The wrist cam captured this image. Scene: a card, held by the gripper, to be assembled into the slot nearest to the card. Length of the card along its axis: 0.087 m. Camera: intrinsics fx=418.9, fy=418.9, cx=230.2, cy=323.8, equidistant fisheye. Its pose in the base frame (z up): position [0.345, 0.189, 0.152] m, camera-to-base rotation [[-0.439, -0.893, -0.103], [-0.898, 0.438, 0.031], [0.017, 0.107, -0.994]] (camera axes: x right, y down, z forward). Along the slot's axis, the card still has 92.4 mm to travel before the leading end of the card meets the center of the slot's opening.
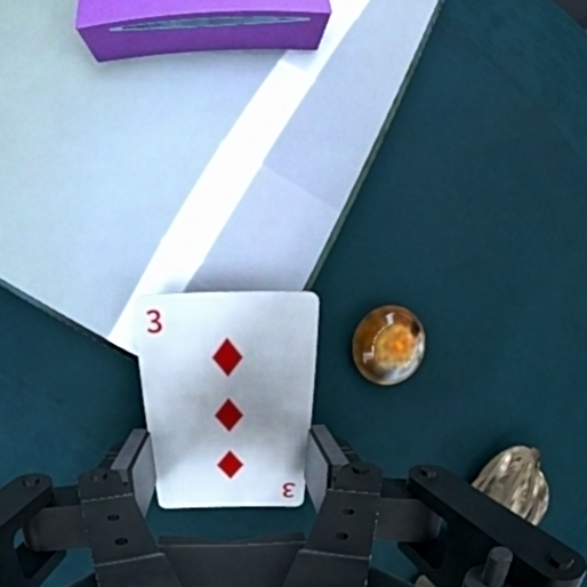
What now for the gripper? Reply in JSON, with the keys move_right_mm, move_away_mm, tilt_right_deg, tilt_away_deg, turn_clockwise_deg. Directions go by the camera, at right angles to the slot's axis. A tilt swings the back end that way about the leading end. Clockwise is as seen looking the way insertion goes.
{"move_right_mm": -2.0, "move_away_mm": -1.5, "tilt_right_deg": 1, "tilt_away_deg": -14, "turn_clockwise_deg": 0}

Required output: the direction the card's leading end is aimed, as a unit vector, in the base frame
[0.88, -0.41, 0.24]

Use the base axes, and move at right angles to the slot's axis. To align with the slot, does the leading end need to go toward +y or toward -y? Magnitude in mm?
1.9 mm +y

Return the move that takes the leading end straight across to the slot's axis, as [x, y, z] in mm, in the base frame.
[0.8, 1.9, 1.5]

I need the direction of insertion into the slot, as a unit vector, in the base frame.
[0.92, -0.40, 0.00]
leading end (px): [225, 292]
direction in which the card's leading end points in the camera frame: [-0.02, -0.94, -0.34]
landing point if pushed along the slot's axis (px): [215, 24]
